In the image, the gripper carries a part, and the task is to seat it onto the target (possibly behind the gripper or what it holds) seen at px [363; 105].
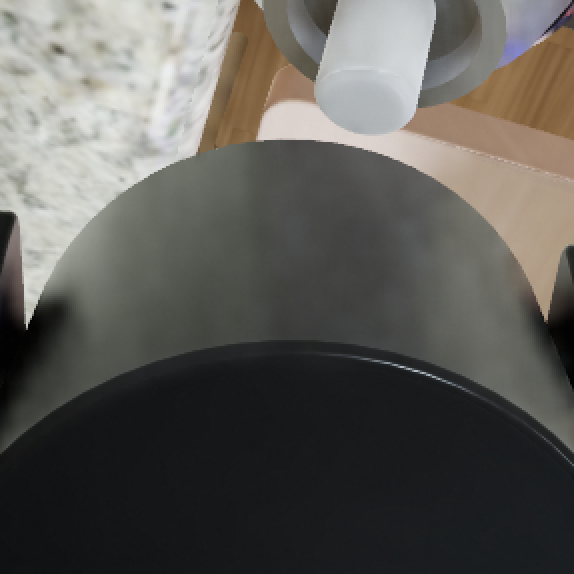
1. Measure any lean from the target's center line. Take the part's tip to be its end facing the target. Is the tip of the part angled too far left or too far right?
Too far left
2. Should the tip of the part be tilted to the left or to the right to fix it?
The tip should be tilted to the right.
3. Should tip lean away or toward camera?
toward
